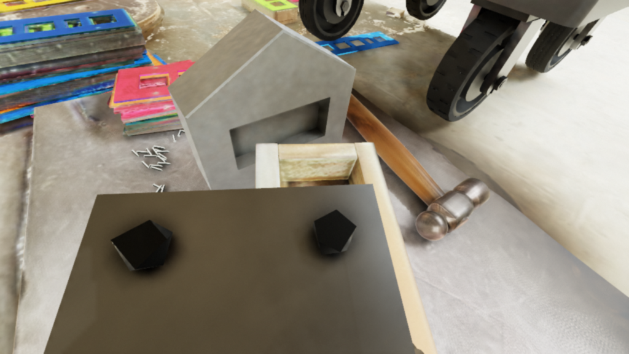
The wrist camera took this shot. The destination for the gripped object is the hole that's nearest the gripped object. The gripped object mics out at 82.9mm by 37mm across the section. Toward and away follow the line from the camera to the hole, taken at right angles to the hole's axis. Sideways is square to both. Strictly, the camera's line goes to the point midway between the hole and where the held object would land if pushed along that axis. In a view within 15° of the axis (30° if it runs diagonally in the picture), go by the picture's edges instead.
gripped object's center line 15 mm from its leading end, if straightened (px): [325, 171]
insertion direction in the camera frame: [-0.57, -0.66, 0.50]

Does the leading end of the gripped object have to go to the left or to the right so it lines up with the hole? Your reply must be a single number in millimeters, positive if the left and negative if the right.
3.7

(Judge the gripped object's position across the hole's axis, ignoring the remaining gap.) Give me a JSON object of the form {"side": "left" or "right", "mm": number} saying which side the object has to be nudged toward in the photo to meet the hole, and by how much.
{"side": "left", "mm": 3.7}
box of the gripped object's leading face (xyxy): [255, 141, 374, 173]
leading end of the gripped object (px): [313, 158]

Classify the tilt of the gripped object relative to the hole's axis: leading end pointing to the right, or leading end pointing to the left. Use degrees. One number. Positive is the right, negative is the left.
27

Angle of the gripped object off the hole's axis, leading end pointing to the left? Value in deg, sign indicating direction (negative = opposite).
-27
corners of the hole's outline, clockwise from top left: [228, 129], [330, 96], [324, 135], [237, 170]
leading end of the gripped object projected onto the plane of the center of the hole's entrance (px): [288, 130]
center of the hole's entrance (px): [284, 133]
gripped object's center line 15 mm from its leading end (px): [316, 175]
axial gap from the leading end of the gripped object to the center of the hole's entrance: 36.4 mm
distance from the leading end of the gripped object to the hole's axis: 3.9 mm
